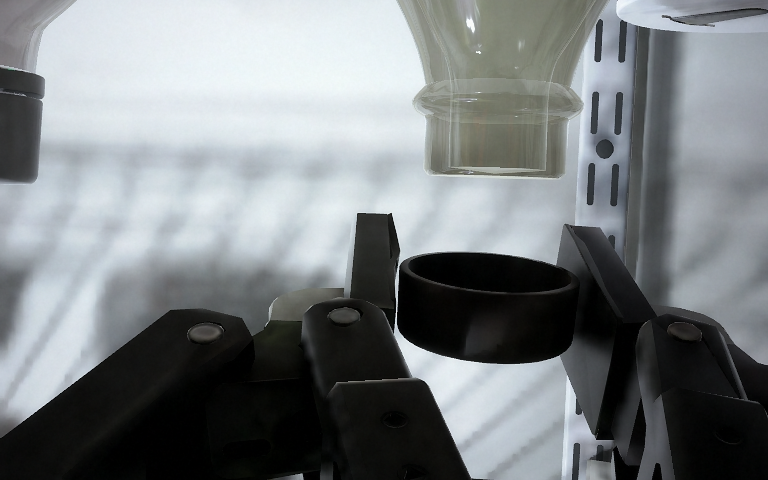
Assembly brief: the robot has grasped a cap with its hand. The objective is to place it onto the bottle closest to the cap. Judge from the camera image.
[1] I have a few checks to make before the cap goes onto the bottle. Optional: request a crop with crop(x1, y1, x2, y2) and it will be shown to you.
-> crop(360, 130, 650, 420)
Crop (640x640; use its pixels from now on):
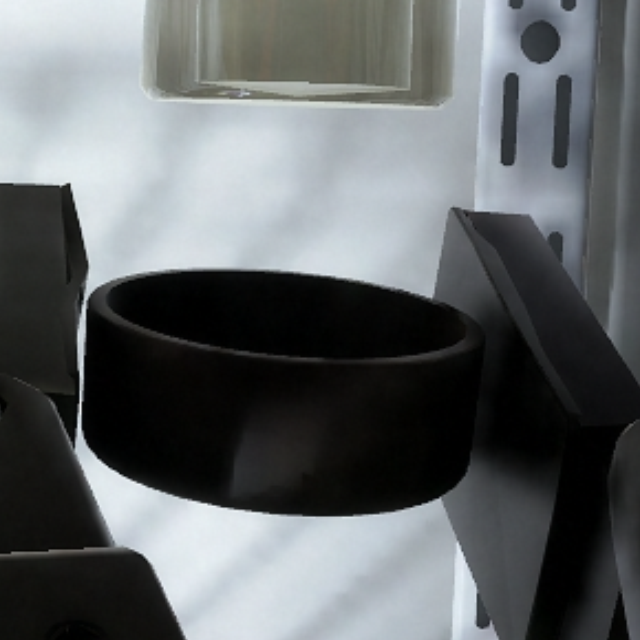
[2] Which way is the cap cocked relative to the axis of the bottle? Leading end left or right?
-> right
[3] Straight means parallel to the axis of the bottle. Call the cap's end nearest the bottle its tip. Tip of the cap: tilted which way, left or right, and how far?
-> 2.4° to the right
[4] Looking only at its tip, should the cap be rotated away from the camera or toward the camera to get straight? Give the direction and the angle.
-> Away from the camera, 8.3°
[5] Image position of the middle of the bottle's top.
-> (295, 104)
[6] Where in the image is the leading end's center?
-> (284, 310)
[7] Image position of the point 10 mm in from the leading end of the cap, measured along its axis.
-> (273, 436)
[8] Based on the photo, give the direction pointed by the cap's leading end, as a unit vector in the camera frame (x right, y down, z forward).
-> [0.06, -0.98, -0.20]
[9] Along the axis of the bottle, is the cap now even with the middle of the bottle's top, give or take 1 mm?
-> no
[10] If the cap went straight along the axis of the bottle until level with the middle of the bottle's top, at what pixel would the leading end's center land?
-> (294, 103)
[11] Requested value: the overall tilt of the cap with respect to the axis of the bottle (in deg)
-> 8.6°
